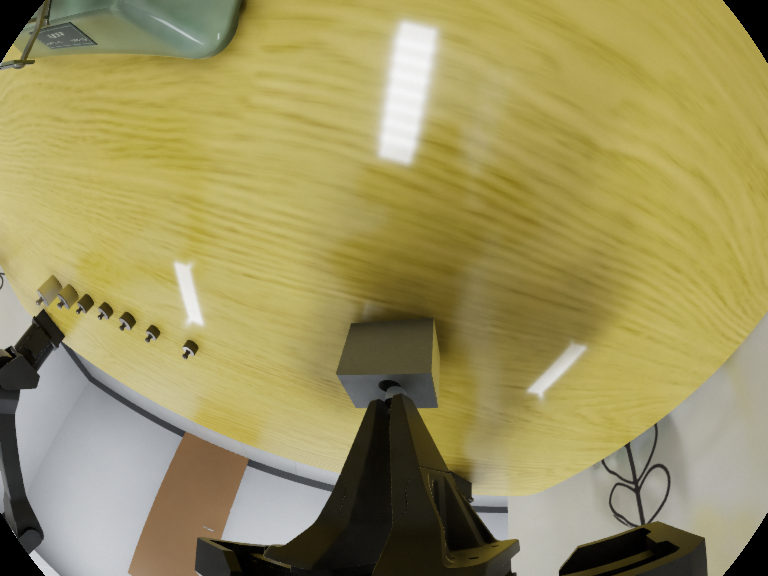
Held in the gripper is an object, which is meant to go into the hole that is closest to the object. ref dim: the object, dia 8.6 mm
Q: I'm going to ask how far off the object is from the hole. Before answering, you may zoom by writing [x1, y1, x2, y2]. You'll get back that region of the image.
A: [340, 330, 440, 430]
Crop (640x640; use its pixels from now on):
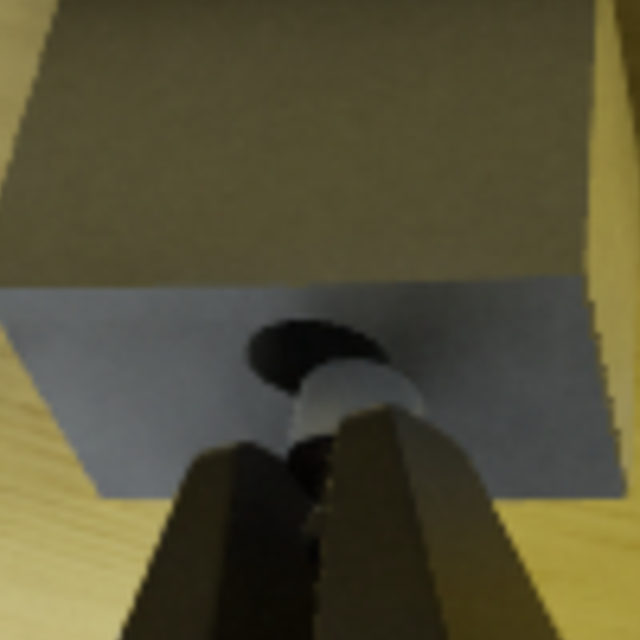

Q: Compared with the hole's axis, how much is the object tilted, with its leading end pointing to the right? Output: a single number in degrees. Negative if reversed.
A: 3

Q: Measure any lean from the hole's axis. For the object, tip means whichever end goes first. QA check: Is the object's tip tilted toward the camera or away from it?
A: The tip is tilted 8° away from the camera.

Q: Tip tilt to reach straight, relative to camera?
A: 8° toward the camera.
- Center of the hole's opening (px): (317, 361)
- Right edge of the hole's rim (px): (390, 371)
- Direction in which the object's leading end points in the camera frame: [0.18, -0.50, 0.85]
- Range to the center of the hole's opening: 13.8 cm
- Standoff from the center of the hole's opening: 1.9 mm
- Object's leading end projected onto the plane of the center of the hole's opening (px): (365, 373)
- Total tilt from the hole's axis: 8°
